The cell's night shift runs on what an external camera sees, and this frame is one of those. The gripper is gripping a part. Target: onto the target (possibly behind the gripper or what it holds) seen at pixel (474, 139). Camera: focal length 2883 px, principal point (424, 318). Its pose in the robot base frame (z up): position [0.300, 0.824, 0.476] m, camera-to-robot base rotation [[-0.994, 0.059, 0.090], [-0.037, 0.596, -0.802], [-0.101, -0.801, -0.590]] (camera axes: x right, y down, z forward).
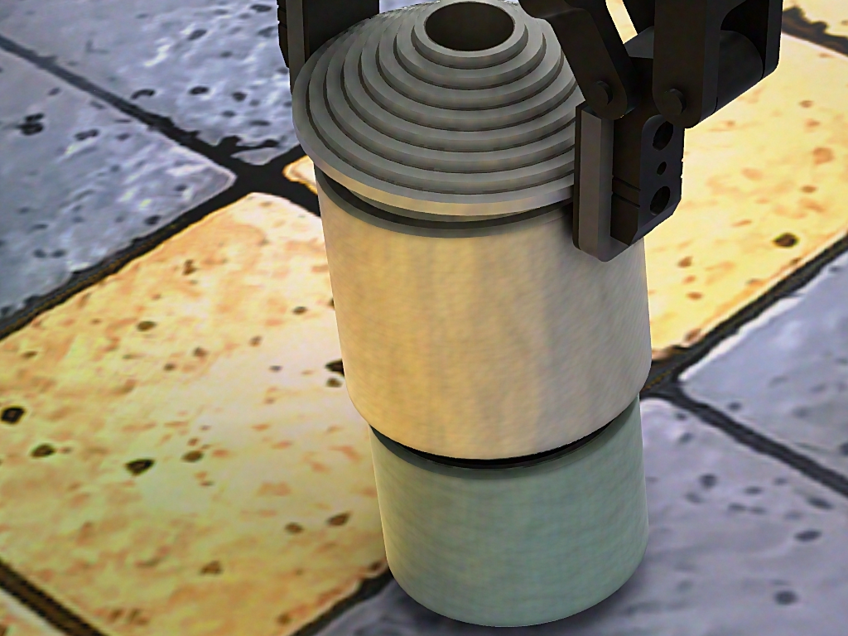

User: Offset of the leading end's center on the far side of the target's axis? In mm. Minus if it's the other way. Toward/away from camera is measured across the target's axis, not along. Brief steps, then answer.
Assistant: Leading end at (470, 109), target at (474, 139)
Gap along the axis ≈ 7.5 mm
Pushed straight on, it lands at (473, 139)
Its miss has a component of 0.2 px away from the camera
Scale that way ≈ 2.55 px/mm
Offset = 0.2 / 2.55 = 0.1 mm
So: 0.1

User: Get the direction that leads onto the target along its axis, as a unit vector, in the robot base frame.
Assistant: [0.00, 0.00, -1.00]

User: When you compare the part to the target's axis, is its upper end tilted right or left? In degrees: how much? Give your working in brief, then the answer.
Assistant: Leading end at (470, 109)
20 mm back along its center line: (469, 30)
If it were straight, that would be at (461, 28)
The difference has a component of 8.0 px right
At about 4.83 px/mm, that's 8.0 / 4.83 = 1.7 mm
Its upper end leans asin(1.7 / 20) = 5° that way, so its leading end points left
So: right, 5 degrees

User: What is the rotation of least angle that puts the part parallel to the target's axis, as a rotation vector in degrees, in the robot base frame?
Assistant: [3, 5, 0]

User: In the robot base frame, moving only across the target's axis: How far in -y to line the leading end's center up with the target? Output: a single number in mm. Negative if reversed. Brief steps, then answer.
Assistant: Move right ≈ 0.2 mm, along [-1.00, -0.08, 0.00]
Move away from the camera ≈ -0.1 mm, along [0.08, -1.00, 0.00]
y: 0.2 × -0.08 + -0.1 × -1.0 = 0.1 mm
So: -0.1

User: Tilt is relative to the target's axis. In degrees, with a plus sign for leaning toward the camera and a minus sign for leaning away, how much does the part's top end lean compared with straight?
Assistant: +3°

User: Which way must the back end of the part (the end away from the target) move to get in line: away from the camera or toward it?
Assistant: Away from the camera

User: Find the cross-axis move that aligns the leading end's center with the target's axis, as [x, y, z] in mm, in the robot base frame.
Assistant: [-0.2, 0.1, 0.0]

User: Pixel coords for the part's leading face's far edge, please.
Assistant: (460, 12)

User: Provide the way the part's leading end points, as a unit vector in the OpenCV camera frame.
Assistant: [0.02, 0.77, 0.63]

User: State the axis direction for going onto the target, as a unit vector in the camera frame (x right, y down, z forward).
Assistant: [0.10, 0.80, 0.59]

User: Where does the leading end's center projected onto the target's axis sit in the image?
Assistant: (470, 109)
